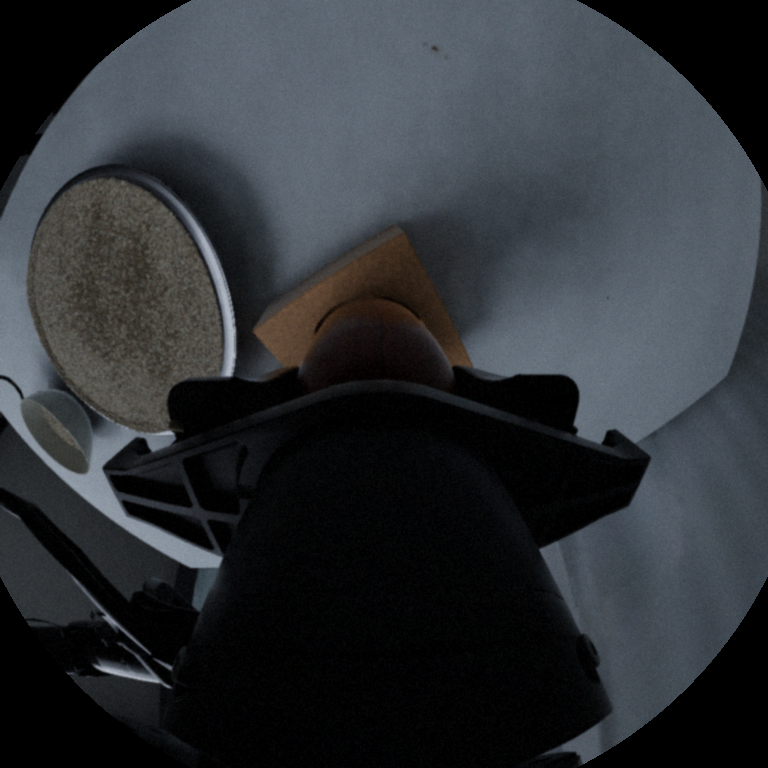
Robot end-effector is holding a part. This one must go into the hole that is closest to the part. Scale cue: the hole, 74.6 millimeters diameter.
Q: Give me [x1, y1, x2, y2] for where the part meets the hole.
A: [220, 180, 470, 430]
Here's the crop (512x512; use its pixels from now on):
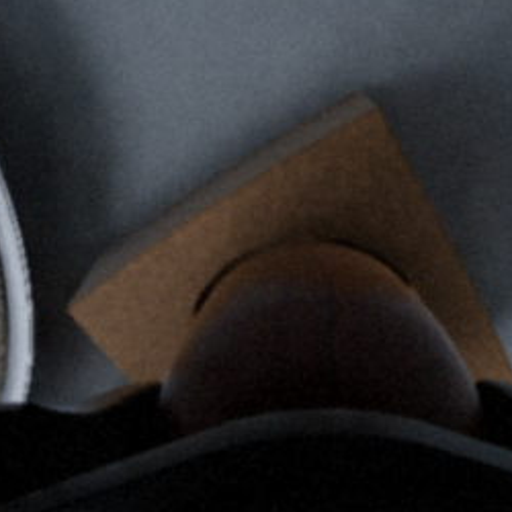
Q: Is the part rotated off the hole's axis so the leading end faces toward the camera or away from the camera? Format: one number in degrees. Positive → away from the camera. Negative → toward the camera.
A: -3
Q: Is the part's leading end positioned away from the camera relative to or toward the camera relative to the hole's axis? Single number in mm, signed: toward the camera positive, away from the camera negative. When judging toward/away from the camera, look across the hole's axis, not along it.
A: 8.0
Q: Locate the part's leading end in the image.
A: (309, 343)
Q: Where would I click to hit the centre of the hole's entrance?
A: (308, 352)
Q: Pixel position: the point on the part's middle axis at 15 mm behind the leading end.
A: (312, 374)
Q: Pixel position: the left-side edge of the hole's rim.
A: (187, 367)
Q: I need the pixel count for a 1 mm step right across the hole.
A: 3.3
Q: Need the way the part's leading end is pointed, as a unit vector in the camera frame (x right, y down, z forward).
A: [-0.08, -0.64, 0.76]
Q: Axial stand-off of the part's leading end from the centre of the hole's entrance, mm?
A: 8.4 mm
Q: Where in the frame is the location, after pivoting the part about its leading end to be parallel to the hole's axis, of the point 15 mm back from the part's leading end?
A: (312, 371)
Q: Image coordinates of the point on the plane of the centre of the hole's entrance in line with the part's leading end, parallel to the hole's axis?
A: (308, 329)
